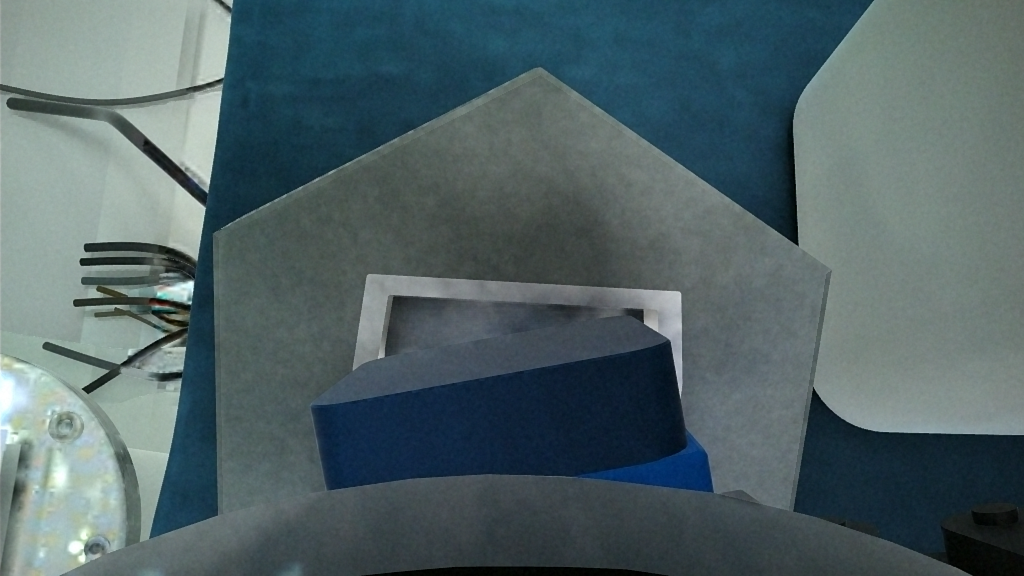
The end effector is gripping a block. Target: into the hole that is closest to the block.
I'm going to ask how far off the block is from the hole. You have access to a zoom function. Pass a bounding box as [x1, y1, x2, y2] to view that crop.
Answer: [290, 86, 780, 576]
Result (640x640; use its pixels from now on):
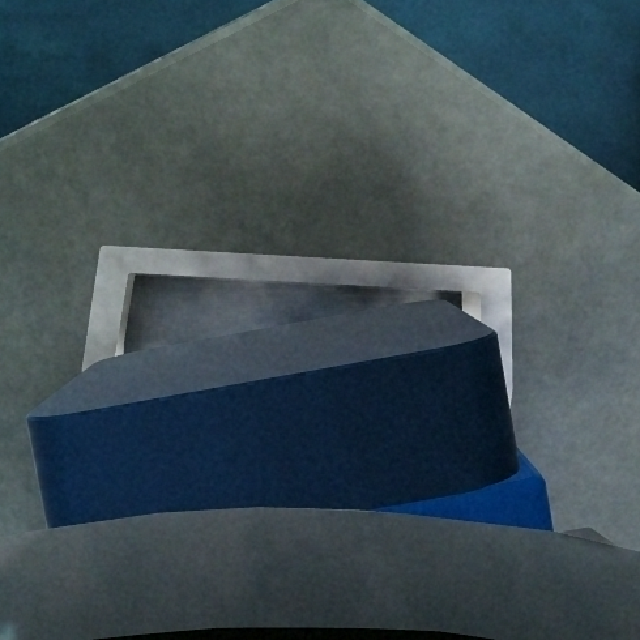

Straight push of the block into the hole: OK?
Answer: Not yet. Swing the block's rear end 11° away from the camera, pivoting on its leading end. Turn it 14° clockwise, as seen from its rear end. Shift the block 4.6 mm towards the camera. Then guide it straight in.

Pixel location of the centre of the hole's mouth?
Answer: [294, 436]

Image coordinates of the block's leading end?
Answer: [299, 483]

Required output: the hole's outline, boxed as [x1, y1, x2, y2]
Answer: [105, 271, 494, 587]

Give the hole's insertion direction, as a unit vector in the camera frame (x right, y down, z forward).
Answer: [-0.03, -0.24, 0.97]

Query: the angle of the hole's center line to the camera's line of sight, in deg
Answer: 23°

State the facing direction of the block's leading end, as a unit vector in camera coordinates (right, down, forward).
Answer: [0.01, -0.05, 1.00]

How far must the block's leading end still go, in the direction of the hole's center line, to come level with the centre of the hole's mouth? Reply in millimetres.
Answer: 10.3 mm

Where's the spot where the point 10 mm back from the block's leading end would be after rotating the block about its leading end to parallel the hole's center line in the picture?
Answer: [301, 509]

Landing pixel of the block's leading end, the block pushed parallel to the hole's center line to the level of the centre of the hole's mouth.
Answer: [297, 459]
